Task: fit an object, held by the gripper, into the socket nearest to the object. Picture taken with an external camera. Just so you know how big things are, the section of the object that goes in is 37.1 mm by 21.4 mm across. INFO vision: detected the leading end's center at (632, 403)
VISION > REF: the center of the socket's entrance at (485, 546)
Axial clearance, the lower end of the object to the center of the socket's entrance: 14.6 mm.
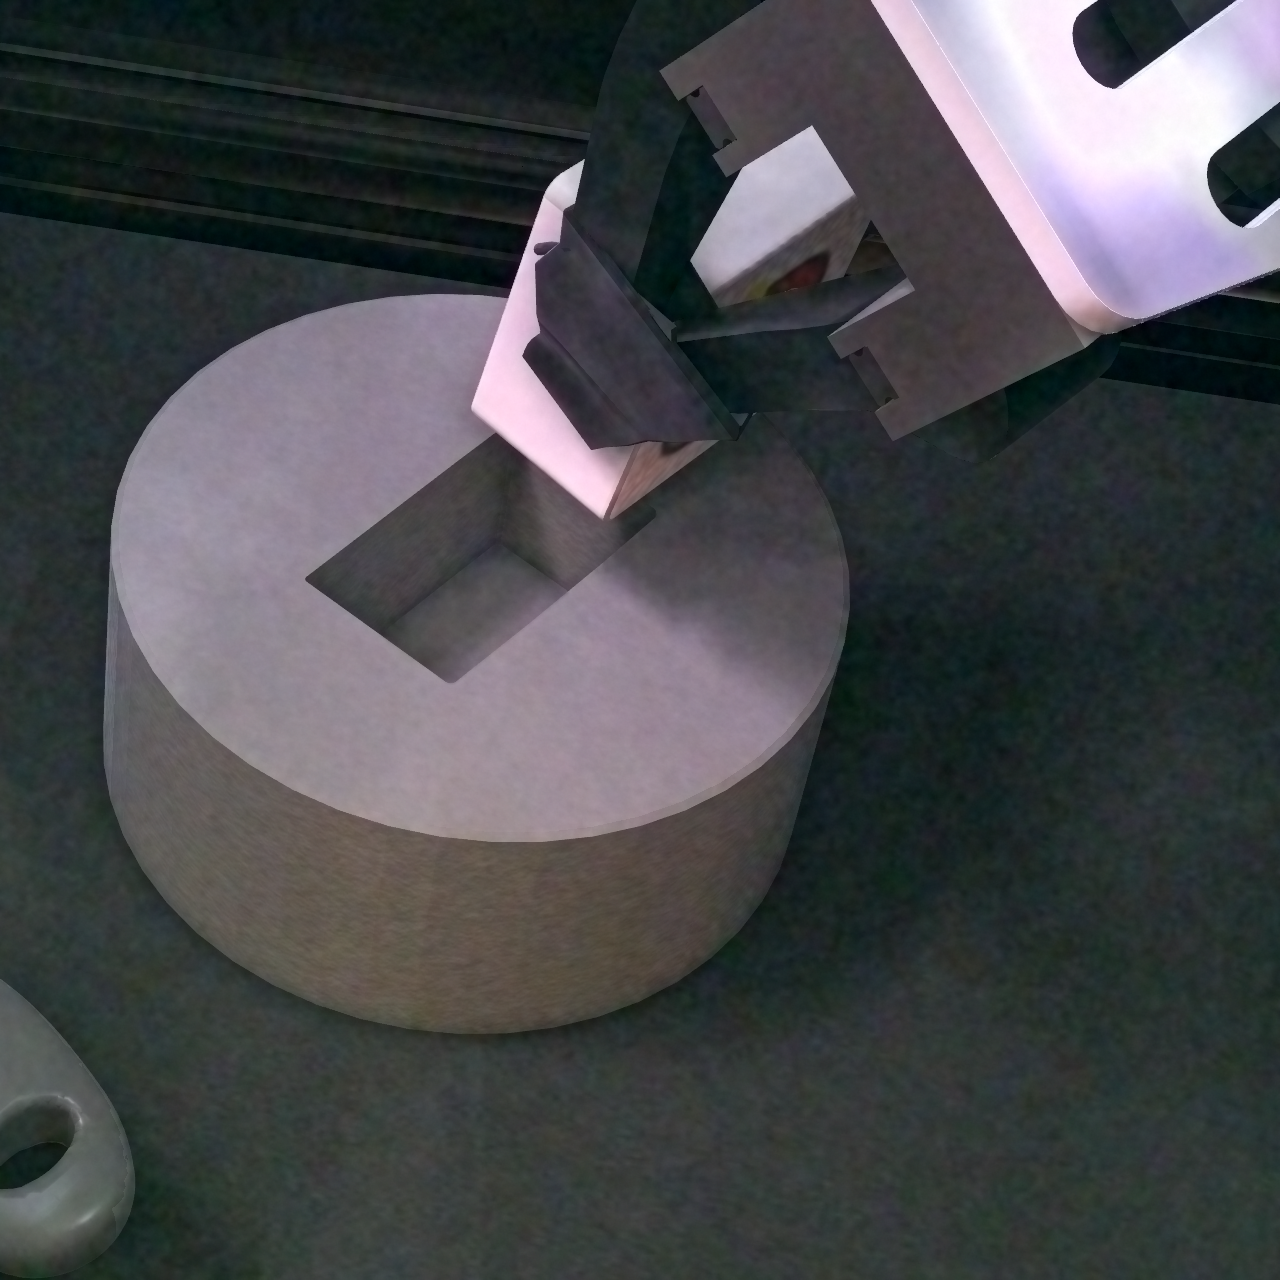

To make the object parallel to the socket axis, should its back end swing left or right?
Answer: left

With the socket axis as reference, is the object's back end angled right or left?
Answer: right

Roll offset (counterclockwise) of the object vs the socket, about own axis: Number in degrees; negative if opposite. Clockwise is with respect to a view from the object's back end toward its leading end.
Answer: 0

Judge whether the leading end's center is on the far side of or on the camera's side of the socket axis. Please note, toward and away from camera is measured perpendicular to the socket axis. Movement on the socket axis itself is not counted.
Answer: far side

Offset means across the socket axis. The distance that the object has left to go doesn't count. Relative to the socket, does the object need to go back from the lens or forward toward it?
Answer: Forward toward the lens, 12.6 mm.
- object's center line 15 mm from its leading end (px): (669, 314)
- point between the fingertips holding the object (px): (666, 294)
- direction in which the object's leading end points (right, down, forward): [-0.28, 0.62, 0.73]
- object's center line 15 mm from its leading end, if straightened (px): (650, 309)
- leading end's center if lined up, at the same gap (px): (499, 458)
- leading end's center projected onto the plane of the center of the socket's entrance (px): (615, 490)
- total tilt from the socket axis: 9°
